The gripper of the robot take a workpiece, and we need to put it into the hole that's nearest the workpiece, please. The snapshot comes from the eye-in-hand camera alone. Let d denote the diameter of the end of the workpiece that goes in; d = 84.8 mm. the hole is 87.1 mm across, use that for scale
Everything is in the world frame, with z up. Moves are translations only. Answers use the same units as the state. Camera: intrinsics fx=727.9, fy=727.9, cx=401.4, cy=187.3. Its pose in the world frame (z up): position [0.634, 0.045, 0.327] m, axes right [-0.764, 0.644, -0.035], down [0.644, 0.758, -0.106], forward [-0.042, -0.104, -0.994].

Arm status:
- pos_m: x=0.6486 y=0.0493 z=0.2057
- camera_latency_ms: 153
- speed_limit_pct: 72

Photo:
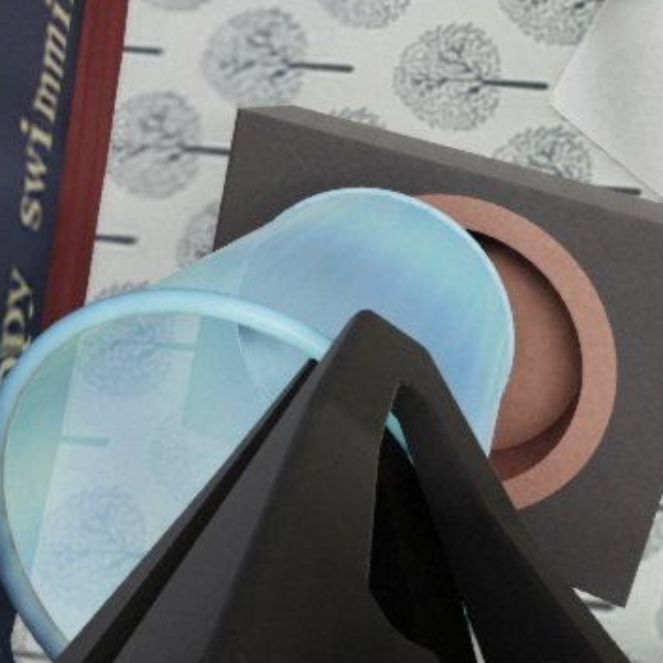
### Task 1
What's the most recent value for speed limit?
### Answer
72%
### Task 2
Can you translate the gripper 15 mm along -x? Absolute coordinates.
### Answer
x=0.6336 y=0.0493 z=0.2057
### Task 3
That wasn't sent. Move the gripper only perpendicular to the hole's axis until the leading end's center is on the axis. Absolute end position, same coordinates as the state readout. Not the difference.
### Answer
x=0.6476 y=0.0724 z=0.2061
